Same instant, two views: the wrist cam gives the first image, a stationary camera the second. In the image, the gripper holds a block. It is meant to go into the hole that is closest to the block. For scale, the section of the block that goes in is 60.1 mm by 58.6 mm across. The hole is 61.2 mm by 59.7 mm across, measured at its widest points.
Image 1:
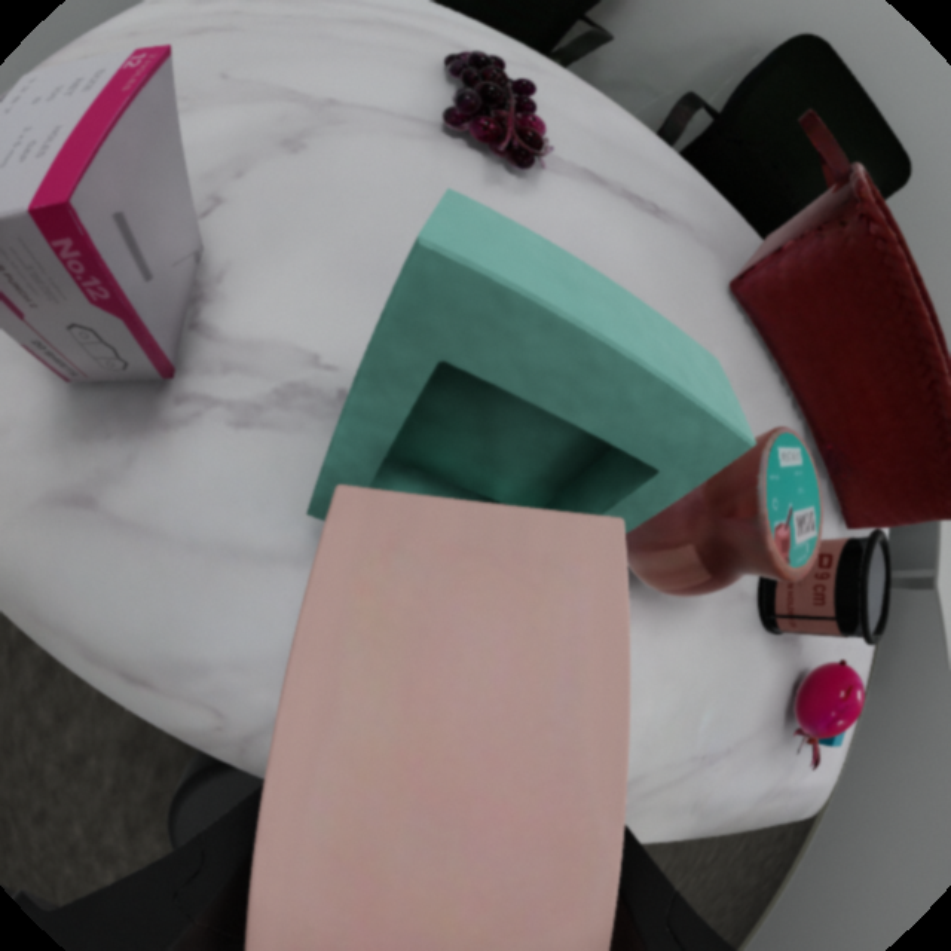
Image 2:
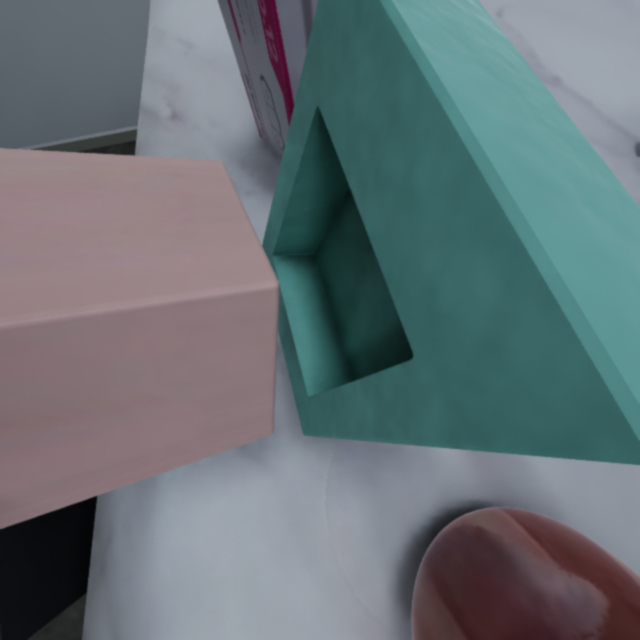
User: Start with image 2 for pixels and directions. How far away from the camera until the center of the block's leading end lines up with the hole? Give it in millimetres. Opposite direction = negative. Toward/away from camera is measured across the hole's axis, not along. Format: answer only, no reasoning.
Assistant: -8.5
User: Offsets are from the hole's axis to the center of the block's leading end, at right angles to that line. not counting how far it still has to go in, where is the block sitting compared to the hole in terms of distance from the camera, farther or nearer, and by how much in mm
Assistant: farther, 8.5 mm
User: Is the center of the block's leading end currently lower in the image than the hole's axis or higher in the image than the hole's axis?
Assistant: Lower
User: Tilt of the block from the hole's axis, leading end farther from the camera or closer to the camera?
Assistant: Closer
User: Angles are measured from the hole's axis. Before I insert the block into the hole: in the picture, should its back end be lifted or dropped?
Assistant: Lifted
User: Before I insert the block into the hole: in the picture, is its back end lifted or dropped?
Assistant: Dropped
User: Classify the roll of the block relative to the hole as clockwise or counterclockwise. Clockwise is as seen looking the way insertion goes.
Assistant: Counterclockwise
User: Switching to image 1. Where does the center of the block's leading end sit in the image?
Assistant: [474, 559]
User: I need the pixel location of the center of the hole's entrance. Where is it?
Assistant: [499, 488]
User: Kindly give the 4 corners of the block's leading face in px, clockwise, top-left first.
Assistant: [336, 481], [627, 515], [562, 604], [376, 583]
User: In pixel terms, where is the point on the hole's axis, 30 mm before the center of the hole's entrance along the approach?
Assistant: [490, 595]
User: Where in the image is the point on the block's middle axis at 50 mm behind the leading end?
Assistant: [451, 760]
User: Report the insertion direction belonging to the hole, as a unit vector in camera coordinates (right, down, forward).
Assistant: [0.09, -0.78, 0.62]
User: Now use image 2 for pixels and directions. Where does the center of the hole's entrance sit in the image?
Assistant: [311, 284]
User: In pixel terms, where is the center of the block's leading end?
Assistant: [249, 300]
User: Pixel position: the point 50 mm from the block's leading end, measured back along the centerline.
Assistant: [27, 333]
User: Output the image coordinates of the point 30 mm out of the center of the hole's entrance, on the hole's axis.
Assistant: [201, 293]
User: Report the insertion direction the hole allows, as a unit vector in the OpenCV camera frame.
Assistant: [0.90, -0.14, 0.41]
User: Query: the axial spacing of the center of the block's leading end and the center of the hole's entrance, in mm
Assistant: 17.3 mm
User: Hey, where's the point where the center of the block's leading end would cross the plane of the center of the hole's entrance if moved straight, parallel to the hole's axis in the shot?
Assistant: [302, 295]
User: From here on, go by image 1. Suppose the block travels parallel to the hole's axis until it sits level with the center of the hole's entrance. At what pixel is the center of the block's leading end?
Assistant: [480, 503]
